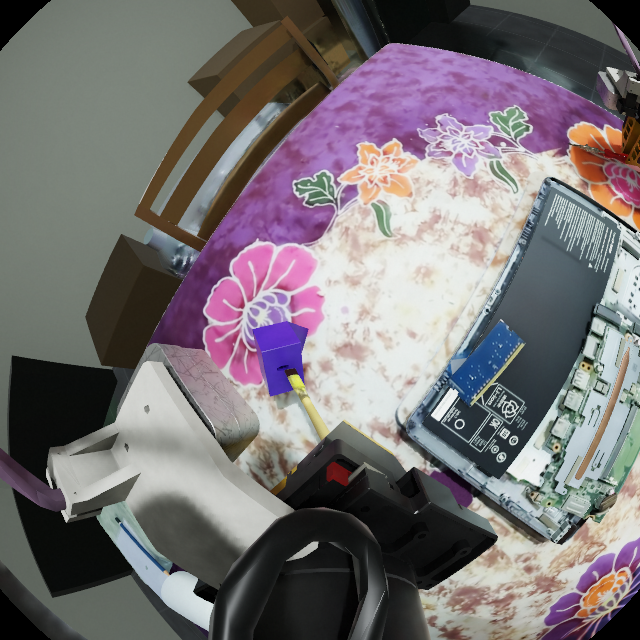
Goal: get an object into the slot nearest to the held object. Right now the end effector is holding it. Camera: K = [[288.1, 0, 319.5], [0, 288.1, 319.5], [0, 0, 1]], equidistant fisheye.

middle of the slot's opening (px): [283, 368]
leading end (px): [289, 369]
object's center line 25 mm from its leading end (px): [299, 387]
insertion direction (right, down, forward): [-0.38, -0.44, 0.81]
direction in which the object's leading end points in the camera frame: [-0.37, -0.42, 0.82]
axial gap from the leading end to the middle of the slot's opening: 4 mm
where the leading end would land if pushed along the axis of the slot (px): [288, 366]
